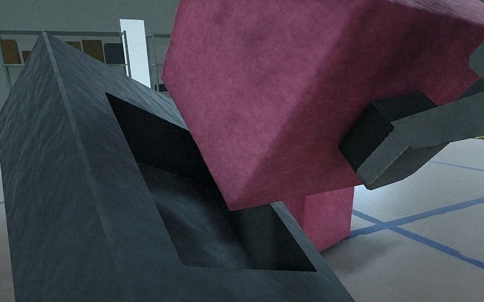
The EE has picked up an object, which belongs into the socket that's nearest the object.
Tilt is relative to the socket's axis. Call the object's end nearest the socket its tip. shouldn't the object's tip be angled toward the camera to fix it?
yes
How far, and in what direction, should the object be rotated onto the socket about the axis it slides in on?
3 degrees clockwise
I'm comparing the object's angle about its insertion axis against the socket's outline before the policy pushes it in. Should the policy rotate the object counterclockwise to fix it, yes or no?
No.
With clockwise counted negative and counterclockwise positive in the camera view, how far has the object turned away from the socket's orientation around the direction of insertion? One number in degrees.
+3°
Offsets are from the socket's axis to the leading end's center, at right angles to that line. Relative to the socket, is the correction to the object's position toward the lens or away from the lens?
Toward the lens
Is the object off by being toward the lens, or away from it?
Away from the lens, 23 mm.
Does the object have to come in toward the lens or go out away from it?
in
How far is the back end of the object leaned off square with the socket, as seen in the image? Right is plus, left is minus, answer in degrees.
-10°
